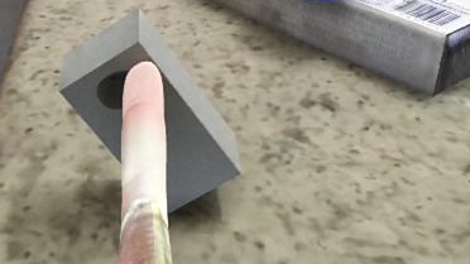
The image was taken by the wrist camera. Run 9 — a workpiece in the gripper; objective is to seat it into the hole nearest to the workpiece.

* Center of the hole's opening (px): (120,90)
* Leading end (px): (142,69)
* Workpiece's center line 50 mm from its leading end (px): (143,164)
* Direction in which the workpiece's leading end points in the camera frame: [0.01, -0.51, 0.86]
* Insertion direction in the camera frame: [0.01, -0.50, 0.87]
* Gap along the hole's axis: 1.2 mm
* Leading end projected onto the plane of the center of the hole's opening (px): (142,67)
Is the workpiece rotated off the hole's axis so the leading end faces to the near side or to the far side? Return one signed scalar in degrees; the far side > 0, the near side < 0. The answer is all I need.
-1
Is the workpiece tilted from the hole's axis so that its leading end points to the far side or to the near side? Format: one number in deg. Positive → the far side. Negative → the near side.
-1
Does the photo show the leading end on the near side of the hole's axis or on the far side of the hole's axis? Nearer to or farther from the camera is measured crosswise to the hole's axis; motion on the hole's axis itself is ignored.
Near side
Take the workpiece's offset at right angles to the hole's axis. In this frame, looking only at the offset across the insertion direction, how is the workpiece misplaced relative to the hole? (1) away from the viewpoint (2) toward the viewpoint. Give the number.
2
